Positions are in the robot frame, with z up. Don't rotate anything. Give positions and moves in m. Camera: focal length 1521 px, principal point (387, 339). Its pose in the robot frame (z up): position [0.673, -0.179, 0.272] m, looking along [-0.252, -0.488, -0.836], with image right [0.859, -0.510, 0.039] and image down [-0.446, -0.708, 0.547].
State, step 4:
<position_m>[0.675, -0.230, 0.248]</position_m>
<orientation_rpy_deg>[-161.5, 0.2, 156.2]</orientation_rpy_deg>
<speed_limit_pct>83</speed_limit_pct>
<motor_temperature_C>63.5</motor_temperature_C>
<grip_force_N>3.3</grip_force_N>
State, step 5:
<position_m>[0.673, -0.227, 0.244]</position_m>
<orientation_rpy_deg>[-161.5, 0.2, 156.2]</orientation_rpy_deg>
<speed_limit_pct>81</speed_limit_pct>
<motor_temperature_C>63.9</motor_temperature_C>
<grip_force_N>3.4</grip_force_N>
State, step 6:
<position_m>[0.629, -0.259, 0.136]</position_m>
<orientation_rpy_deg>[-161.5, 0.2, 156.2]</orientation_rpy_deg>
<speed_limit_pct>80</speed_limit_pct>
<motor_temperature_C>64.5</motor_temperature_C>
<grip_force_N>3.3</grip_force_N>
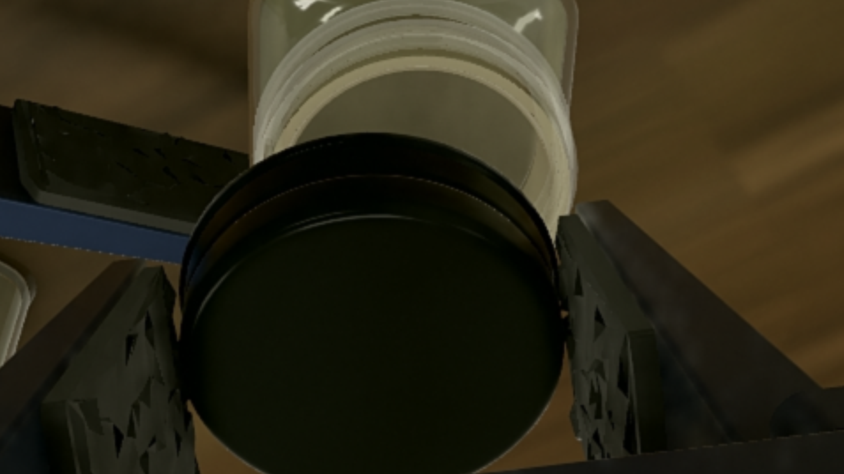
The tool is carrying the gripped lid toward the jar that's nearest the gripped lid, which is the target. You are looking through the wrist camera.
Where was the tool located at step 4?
[0.675, -0.230, 0.248]

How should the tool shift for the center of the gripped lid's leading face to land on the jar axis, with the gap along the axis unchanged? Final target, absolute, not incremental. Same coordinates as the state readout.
[0.637, -0.258, 0.136]

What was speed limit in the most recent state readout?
80%

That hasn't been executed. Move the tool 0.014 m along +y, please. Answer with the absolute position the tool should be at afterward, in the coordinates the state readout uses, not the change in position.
[0.629, -0.245, 0.136]
